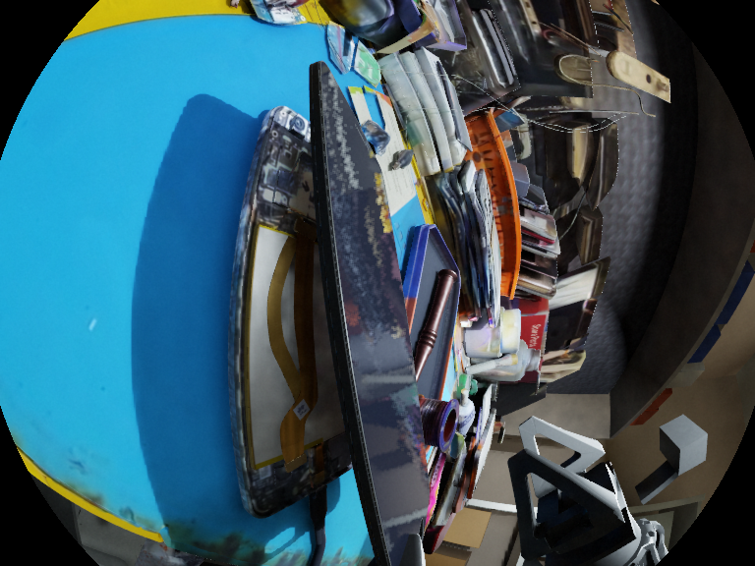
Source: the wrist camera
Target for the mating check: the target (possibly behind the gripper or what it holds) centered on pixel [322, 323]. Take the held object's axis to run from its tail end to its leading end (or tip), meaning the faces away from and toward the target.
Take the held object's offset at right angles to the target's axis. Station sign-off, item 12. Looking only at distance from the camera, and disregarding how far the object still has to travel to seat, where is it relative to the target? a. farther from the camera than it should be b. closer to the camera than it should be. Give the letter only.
b
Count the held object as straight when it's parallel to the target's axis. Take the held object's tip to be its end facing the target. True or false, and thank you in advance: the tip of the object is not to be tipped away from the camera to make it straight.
False
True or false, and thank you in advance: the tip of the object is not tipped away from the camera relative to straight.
True
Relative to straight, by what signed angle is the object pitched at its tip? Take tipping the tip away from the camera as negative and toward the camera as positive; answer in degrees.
+16°
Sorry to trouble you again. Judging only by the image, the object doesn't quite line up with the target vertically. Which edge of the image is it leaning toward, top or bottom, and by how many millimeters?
Bottom, 8.0 mm
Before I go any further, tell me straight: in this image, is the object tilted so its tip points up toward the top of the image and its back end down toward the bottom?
No
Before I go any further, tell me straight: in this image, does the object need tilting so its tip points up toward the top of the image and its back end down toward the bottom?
Yes
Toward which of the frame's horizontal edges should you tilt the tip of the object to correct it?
Toward the top edge
